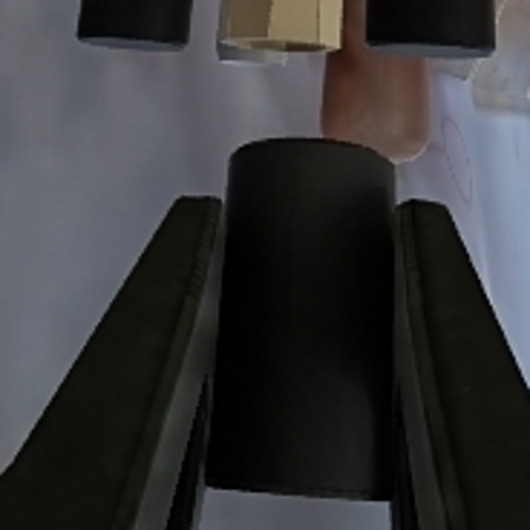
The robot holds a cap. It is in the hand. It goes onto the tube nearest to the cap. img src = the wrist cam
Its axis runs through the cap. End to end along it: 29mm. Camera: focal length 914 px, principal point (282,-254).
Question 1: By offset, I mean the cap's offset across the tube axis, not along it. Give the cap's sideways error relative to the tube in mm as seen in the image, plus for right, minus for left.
+4.4 mm
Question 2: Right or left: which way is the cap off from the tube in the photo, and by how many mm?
Right, 4.4 mm
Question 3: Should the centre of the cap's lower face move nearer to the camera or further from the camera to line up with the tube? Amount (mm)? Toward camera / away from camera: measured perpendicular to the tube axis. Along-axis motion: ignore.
Unclear from this view: probably between 7.0 mm nearer and 6.0 mm further. I'd look again from closer, or from another side.
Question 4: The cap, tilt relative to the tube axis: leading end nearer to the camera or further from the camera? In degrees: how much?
further, 14°
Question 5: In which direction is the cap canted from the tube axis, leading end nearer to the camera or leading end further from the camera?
further
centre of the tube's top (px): (279,46)
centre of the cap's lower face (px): (312,159)
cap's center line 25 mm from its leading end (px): (301,439)
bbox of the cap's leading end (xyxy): [229, 135, 395, 180]
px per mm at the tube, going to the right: 8.6
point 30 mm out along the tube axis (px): (261,348)
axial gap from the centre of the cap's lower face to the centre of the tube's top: 11.8 mm
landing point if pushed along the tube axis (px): (317,48)
